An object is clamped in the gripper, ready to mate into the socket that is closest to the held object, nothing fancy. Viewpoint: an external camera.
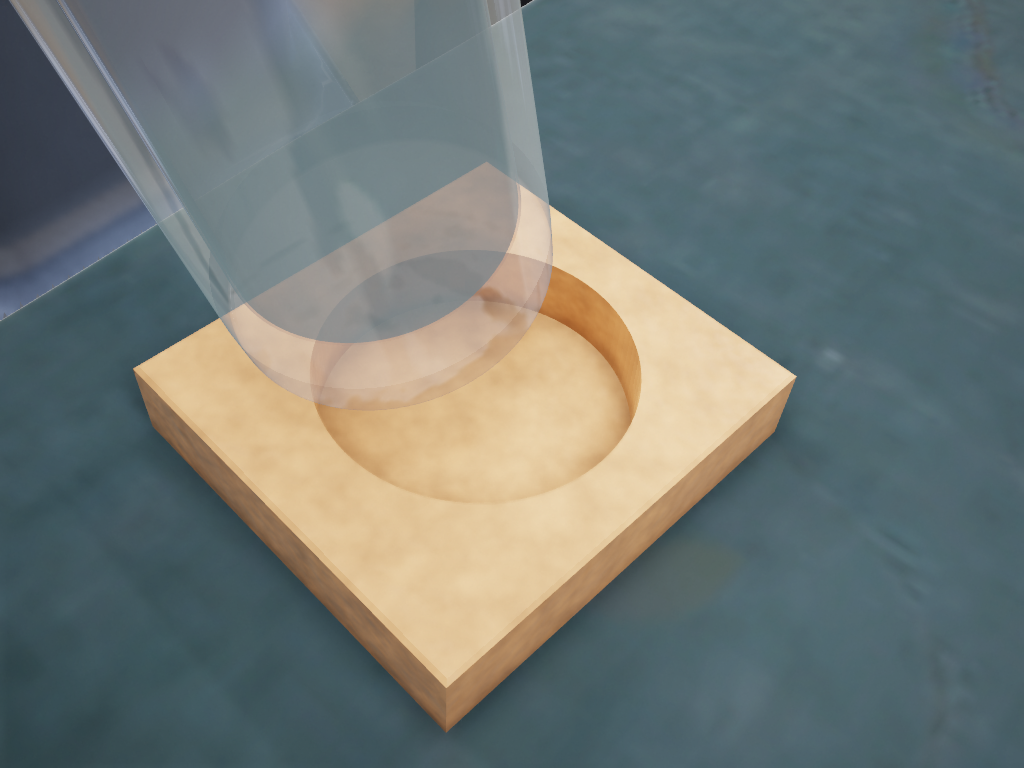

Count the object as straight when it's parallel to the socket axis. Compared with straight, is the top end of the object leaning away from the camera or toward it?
Toward
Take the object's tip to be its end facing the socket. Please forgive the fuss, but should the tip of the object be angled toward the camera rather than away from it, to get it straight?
Yes
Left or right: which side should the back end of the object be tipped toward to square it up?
Right
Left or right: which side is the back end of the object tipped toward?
Left
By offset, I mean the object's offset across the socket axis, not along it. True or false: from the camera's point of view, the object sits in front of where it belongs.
False
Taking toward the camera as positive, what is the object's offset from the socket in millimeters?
-9.9 mm
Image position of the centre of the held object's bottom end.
(389, 266)
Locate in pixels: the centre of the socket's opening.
(477, 364)
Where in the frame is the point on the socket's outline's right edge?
(640, 362)
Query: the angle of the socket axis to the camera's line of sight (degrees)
41
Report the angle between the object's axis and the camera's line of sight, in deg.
38
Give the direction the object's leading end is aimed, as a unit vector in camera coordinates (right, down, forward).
[0.12, 0.49, 0.87]
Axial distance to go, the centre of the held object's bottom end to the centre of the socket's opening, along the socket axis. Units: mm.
18.8 mm
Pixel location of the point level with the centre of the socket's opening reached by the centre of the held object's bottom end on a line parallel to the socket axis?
(392, 329)
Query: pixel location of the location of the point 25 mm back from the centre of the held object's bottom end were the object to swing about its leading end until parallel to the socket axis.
(384, 167)
